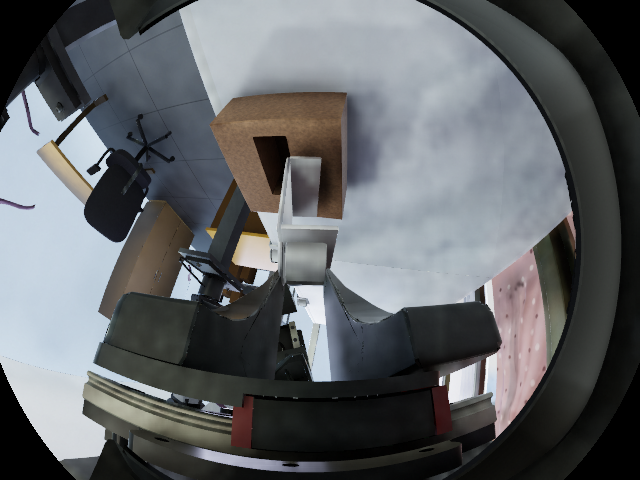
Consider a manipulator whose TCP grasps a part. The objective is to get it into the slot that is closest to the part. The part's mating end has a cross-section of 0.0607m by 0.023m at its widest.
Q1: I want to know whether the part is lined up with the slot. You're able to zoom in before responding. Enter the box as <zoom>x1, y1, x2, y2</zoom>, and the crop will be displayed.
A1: <zoom>190, 60, 420, 290</zoom>
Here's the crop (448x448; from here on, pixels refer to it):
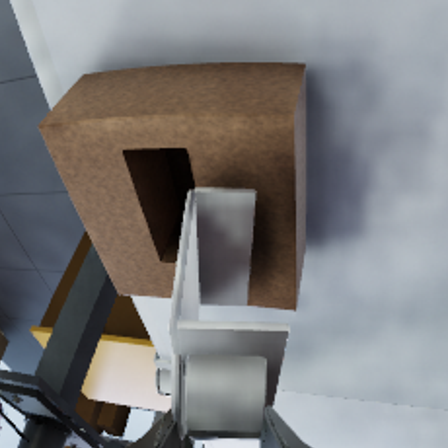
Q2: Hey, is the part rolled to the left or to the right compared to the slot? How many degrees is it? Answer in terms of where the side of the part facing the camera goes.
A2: right, 7.5 degrees
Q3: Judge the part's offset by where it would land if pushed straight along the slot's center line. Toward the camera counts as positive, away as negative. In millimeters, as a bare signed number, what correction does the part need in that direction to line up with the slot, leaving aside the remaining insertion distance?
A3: 2.3
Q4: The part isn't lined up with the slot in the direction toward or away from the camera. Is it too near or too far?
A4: Too far
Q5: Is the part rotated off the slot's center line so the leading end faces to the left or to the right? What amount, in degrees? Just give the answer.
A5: left, 8.4 degrees
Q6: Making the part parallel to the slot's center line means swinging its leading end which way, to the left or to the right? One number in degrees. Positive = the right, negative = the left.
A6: 8.4
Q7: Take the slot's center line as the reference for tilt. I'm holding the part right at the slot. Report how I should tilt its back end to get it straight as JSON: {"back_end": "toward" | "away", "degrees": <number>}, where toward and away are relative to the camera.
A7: {"back_end": "away", "degrees": 7.9}
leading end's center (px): (221, 250)
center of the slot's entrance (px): (171, 212)
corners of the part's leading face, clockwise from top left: (188, 186), (256, 187), (247, 302), (194, 300)
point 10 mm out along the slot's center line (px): (164, 230)
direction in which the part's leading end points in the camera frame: [-0.01, -0.83, 0.56]
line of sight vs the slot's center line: 47.7 degrees
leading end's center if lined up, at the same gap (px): (165, 227)
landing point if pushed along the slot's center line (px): (225, 235)
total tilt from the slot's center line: 11.5 degrees
